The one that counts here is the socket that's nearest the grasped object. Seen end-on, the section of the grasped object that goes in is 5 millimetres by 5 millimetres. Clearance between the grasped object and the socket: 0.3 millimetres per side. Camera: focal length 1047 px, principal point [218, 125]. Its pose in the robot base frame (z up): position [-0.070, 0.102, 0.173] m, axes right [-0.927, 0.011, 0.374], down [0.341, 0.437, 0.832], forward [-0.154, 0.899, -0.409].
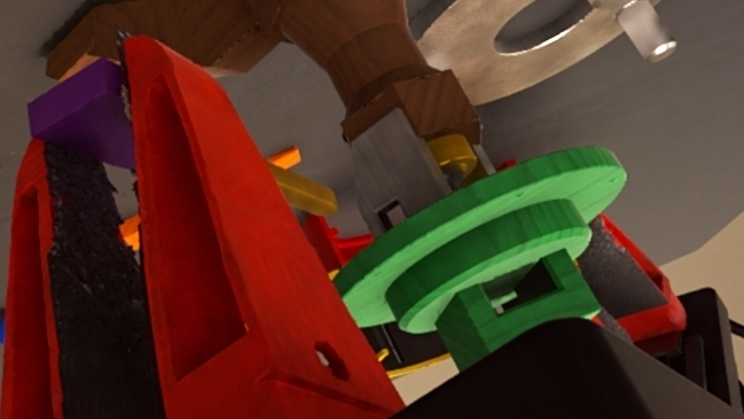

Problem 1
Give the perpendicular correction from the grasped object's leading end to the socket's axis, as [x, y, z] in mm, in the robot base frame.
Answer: [1.2, 1.2, 1.8]

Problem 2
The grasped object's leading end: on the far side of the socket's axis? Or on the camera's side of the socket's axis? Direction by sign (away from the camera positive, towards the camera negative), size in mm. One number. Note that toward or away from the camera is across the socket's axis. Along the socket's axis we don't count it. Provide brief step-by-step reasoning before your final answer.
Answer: Leading end at [330, 204], socket at [391, 217]
Gap along the axis ≈ 23.6 mm
Pushed straight in, it lands at [393, 206]
Its miss has a component of 2.0 px towards the camera
Scale that way ≈ 4.0 px/mm
Offset = 2.0 / 4.0 = 0.5 mm
Answer: -0.5

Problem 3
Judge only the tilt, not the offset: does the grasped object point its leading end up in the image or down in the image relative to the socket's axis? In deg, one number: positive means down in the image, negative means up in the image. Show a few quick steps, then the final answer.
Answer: Leading end at [330, 204]
50 mm back along its center line: [170, 139]
If it were straight, that would be at [154, 198]
The difference has a component of 59.5 px up in the image
At about 6.13 px/mm, that's 59.5 / 6.13 = 9.7 mm
Its rear end leans asin(9.7 / 50) = 11° that way, so its leading end points down in the image
Answer: 11

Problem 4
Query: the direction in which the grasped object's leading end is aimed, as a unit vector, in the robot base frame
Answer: [-0.59, 0.80, 0.14]

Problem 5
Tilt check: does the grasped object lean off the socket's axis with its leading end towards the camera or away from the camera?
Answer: away

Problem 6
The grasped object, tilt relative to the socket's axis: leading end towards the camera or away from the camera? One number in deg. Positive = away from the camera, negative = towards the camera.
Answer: 3

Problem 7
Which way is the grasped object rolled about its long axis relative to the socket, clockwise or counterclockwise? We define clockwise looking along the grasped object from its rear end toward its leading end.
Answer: clockwise

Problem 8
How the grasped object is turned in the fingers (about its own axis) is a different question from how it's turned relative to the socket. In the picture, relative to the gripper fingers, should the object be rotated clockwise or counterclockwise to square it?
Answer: It should be rotated counterclockwise.

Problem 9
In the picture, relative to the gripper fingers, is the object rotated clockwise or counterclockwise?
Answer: It's rotated clockwise.

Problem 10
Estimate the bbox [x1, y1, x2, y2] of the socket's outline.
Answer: [375, 198, 407, 236]

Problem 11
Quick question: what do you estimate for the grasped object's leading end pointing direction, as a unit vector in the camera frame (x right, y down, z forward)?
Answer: [0.60, 0.27, 0.75]

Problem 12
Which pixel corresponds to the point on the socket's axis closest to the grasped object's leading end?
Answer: [328, 216]
